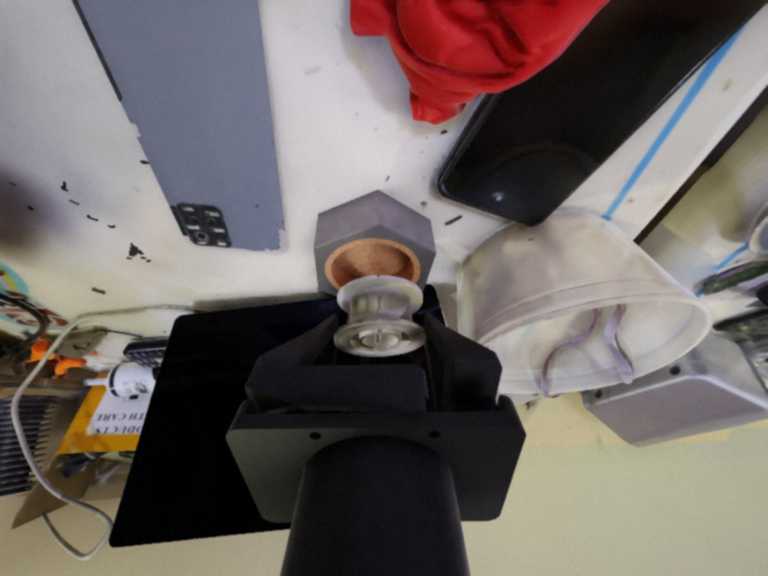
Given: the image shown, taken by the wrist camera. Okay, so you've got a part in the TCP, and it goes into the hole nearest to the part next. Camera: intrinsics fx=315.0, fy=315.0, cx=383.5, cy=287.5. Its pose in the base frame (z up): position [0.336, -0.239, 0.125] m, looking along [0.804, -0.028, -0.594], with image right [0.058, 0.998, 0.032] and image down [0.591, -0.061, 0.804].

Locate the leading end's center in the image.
(380, 298)
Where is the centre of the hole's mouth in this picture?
(373, 273)
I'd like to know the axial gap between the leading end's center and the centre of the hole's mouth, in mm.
19.7 mm
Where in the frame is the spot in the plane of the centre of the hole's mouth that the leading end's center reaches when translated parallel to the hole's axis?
(379, 275)
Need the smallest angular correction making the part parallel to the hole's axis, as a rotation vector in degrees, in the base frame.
[-2, -5, 0]
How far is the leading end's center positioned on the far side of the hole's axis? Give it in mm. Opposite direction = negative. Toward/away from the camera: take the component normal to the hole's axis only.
3.1
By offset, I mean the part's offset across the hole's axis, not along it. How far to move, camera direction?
3.1 mm toward the camera.
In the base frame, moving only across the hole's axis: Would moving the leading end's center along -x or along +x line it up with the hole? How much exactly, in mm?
-x, 3.4 mm
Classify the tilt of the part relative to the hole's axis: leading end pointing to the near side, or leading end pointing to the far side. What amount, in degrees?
Near side, 5°
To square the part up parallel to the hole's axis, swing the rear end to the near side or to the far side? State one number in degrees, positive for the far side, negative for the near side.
-5
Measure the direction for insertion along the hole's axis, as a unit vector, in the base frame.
[0.00, 0.00, -1.00]
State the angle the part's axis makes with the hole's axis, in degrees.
5°
